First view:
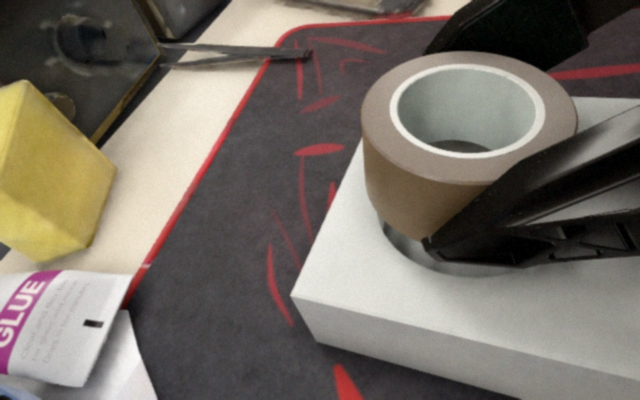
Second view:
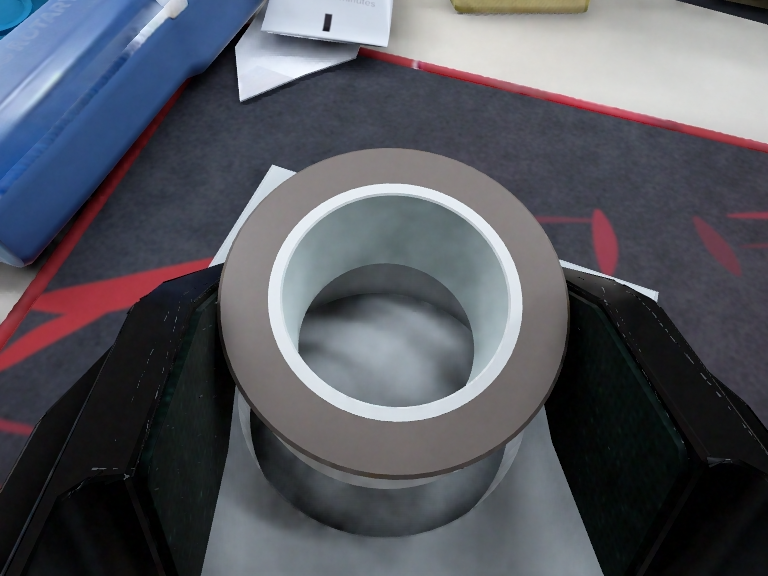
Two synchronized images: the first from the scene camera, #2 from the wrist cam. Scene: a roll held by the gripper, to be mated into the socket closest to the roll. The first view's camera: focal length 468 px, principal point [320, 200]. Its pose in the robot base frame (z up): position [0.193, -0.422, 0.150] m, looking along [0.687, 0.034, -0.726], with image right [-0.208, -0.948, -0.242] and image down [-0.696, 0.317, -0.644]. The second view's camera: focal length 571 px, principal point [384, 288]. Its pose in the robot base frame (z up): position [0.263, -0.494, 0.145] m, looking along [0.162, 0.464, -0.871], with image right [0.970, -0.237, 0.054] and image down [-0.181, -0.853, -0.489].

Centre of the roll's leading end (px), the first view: [454, 178]
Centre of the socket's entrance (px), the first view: [469, 195]
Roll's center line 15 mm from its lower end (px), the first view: [460, 137]
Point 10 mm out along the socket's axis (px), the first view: [469, 172]
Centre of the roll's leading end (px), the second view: [386, 343]
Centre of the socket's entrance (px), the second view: [384, 381]
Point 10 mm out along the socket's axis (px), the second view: [387, 361]
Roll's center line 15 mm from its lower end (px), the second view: [392, 315]
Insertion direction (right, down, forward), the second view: [-0.05, 0.49, 0.87]
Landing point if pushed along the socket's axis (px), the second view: [384, 361]
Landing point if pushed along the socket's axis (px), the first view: [455, 198]
